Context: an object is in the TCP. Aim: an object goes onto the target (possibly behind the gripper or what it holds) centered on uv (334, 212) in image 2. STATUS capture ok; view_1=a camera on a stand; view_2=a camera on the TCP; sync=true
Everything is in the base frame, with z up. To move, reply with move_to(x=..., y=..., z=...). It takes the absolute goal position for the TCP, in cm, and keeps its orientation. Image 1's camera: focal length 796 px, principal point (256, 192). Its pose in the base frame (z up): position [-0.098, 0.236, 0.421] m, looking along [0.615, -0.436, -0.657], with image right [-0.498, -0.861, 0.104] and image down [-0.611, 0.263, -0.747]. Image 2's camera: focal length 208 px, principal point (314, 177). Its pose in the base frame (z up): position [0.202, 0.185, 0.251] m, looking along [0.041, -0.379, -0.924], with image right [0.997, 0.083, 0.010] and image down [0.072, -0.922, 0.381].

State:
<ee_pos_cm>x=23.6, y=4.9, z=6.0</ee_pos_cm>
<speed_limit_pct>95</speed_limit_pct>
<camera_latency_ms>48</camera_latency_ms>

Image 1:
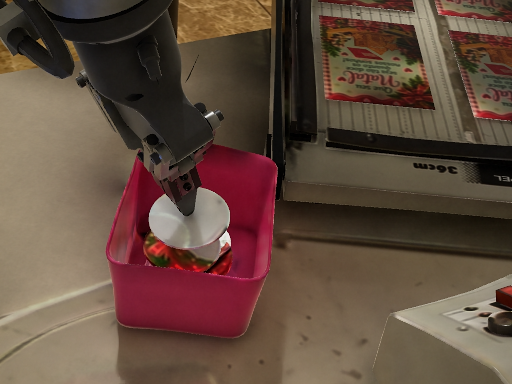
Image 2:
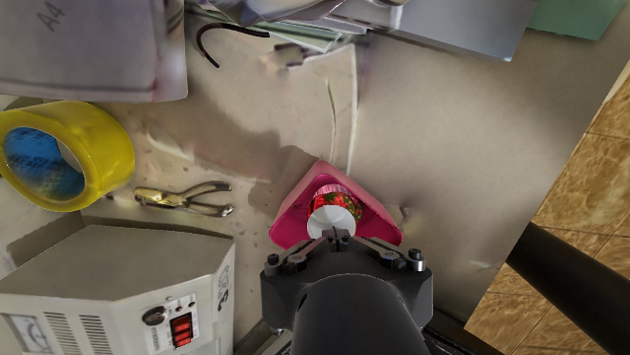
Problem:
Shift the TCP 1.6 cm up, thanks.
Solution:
move_to(x=23.6, y=4.9, z=7.6)

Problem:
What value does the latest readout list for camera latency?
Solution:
48 ms
